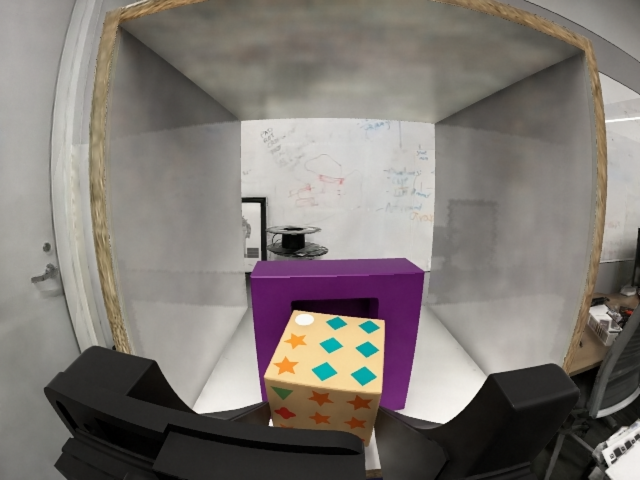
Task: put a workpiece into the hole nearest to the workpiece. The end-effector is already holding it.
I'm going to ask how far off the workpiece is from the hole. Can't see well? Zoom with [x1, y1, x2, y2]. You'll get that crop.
[240, 270, 440, 470]
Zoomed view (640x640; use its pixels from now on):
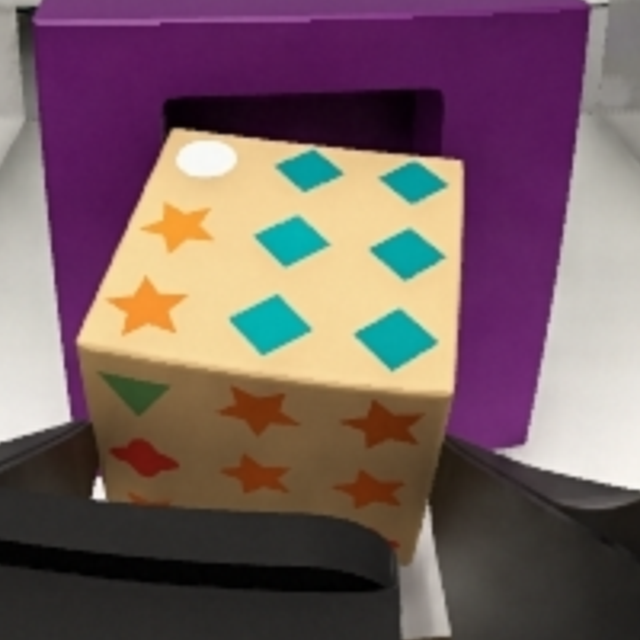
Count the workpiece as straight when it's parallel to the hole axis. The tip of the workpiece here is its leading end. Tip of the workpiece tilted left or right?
Right
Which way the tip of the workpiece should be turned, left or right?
It should be turned to the left.
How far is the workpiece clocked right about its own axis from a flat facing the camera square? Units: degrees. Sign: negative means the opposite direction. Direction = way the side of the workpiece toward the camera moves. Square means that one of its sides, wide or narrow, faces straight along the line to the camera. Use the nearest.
-6
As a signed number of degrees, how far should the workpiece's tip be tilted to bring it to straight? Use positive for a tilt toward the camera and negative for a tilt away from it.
-9°
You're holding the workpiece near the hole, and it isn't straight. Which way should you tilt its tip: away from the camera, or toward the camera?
away
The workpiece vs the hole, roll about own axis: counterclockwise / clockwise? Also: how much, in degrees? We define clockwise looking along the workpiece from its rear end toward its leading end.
1° clockwise
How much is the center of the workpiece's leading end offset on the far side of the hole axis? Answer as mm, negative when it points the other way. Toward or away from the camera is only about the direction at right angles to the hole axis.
-0.6
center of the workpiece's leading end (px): (310, 247)
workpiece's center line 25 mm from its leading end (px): (291, 334)
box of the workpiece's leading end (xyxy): [172, 123, 464, 348]
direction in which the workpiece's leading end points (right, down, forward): [0.19, -0.38, 0.90]
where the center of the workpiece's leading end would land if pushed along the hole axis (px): (302, 216)
